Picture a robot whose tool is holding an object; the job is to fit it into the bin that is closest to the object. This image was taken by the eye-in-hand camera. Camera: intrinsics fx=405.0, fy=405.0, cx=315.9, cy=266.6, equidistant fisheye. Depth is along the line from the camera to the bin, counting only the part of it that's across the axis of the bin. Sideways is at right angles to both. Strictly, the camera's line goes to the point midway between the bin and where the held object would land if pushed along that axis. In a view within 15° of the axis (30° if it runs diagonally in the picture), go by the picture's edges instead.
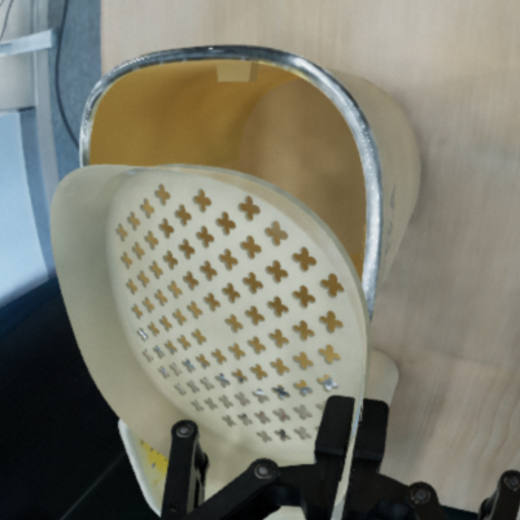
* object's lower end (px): (217, 329)
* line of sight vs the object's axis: 51.8 degrees
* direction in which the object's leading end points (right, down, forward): [0.43, -0.39, 0.81]
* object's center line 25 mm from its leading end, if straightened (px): (177, 367)
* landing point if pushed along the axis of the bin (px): (236, 312)
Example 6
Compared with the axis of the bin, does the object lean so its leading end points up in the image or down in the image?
down
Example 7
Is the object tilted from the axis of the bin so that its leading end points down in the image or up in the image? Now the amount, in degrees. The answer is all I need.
down, 2.7 degrees
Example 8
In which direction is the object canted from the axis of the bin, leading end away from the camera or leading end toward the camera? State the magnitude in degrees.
toward, 1.7 degrees
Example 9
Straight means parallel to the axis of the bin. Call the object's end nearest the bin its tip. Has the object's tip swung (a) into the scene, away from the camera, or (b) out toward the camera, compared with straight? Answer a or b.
b
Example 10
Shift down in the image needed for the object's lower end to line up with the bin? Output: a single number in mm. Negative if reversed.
-32
